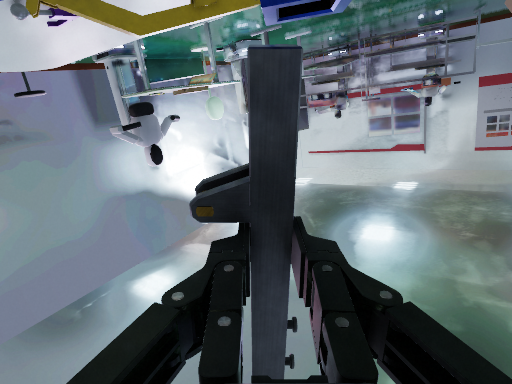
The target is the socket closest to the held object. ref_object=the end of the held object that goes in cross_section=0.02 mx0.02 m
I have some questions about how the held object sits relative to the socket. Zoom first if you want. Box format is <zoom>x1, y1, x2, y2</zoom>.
<zoom>130, 0, 370, 240</zoom>
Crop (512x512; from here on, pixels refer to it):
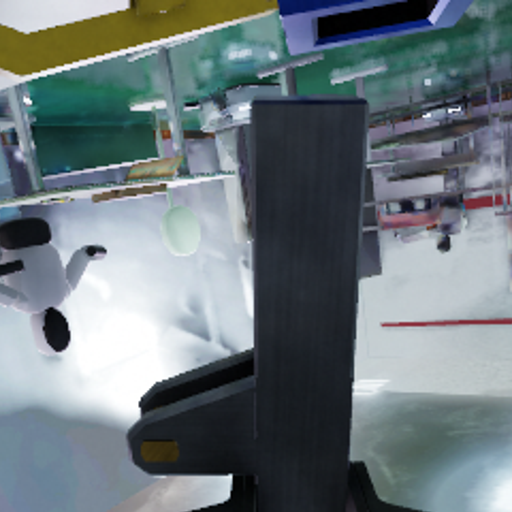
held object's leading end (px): [307, 97]
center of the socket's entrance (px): [377, 21]
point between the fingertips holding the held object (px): [297, 495]
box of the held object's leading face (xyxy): [249, 94, 370, 99]
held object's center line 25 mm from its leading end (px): [304, 237]
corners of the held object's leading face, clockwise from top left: [251, 95], [356, 94], [370, 99], [249, 99]
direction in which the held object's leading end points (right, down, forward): [0.00, -0.89, -0.46]
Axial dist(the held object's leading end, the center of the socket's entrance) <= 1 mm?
no
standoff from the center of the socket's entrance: 9.9 mm
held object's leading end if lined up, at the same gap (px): [382, 84]
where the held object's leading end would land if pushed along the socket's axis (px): [299, 35]
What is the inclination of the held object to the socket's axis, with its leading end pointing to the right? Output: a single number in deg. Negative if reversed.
9
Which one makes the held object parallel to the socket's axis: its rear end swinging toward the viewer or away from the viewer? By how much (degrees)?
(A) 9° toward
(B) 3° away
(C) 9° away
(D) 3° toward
A
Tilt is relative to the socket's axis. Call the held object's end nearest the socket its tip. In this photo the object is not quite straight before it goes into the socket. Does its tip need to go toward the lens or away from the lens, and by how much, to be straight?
Away from the lens, 9°
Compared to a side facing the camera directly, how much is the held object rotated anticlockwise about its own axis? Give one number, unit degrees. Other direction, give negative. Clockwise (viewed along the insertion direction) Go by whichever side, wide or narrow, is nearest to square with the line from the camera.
-3
